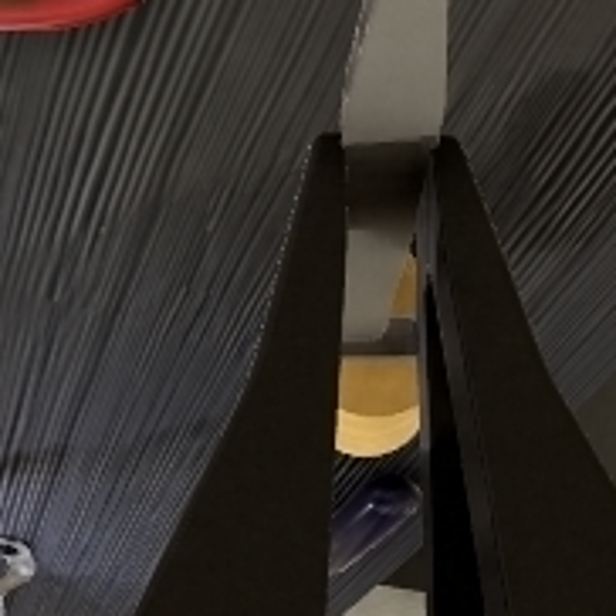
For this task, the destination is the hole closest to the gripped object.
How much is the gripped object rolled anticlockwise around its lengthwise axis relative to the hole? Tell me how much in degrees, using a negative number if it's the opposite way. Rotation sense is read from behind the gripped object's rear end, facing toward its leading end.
+2

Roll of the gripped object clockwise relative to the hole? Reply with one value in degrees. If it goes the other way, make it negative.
-2

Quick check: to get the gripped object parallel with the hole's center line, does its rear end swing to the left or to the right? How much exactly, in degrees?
0 deg

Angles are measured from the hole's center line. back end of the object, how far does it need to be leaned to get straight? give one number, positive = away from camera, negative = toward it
-4°

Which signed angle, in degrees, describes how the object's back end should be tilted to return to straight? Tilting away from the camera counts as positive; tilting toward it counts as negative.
-4°
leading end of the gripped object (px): (359, 333)
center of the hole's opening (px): (374, 337)
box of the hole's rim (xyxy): [333, 317, 416, 357]
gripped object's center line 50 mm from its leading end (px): (378, 192)
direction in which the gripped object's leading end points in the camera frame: [-0.04, 0.46, 0.89]
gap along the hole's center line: 0.5 mm
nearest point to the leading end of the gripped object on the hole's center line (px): (375, 336)
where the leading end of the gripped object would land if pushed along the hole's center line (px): (359, 334)
